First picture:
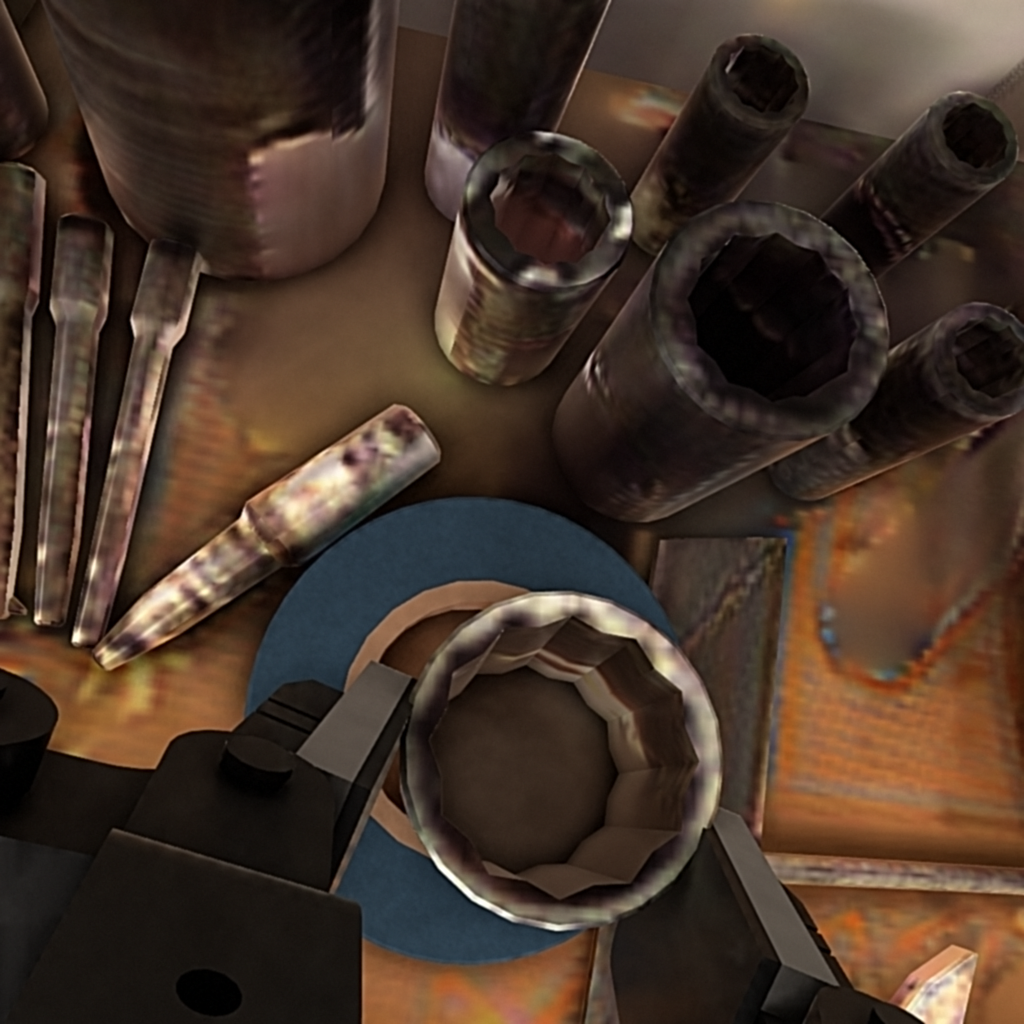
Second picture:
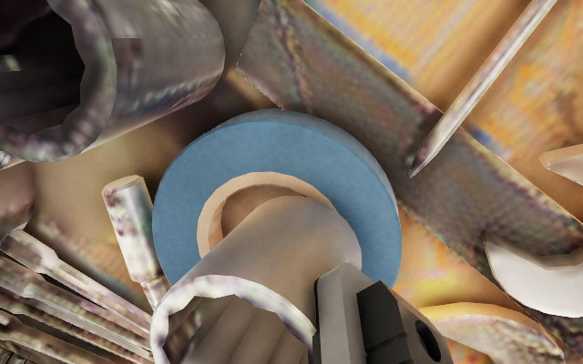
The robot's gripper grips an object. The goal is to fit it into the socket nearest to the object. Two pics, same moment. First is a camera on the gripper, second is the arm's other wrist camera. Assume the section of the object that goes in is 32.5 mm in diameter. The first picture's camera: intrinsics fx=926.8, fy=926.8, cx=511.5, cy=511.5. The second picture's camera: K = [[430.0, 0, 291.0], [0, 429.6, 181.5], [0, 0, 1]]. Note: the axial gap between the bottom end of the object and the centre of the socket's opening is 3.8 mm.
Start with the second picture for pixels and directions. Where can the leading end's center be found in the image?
[298, 254]
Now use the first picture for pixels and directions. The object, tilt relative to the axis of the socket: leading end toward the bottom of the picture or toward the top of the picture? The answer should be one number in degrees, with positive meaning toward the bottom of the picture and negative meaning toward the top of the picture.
6
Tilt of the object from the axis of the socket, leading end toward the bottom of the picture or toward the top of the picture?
Down
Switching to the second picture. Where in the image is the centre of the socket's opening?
[270, 245]
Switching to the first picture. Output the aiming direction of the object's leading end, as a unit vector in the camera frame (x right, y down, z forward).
[-0.14, 0.31, 0.94]
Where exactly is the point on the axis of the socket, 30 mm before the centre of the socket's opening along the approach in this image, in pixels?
[522, 718]
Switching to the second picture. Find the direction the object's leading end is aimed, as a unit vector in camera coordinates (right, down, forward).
[0.28, -0.32, 0.91]
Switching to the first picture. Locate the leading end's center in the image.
[511, 769]
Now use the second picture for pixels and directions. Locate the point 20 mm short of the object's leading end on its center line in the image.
[273, 298]
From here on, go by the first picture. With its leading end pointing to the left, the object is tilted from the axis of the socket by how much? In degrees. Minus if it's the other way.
-3
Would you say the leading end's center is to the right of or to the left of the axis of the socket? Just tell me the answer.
Right
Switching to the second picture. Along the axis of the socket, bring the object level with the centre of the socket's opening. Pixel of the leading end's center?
[300, 247]
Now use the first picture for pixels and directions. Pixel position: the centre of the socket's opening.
[480, 718]
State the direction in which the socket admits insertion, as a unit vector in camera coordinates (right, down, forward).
[-0.20, 0.21, 0.96]
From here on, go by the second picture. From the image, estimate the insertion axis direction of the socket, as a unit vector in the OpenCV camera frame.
[0.17, -0.32, 0.93]
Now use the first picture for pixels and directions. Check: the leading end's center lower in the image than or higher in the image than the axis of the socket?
Lower
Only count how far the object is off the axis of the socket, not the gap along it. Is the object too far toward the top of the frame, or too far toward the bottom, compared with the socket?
Too far toward the bottom
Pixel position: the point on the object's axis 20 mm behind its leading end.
[534, 761]
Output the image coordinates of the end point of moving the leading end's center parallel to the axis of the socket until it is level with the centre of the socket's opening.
[506, 768]
